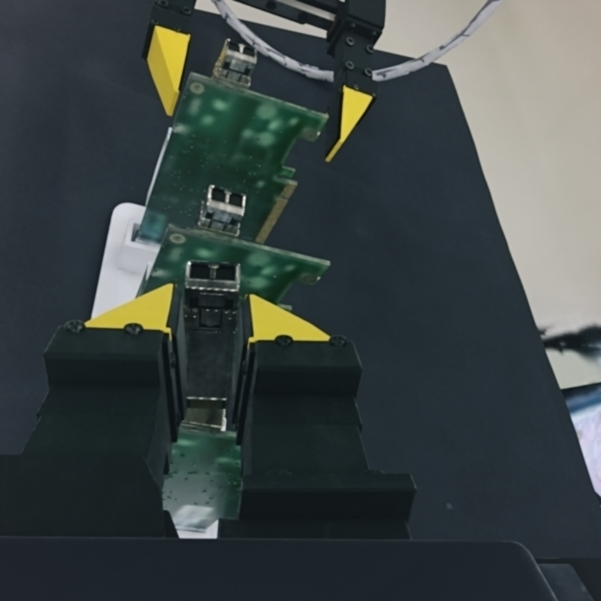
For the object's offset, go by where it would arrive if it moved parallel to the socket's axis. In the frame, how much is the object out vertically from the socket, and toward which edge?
1.5 mm, toward the bottom edge

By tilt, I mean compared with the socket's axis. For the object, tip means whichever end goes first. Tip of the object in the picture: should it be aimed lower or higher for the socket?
higher

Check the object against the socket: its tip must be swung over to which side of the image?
Left

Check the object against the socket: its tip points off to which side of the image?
Right
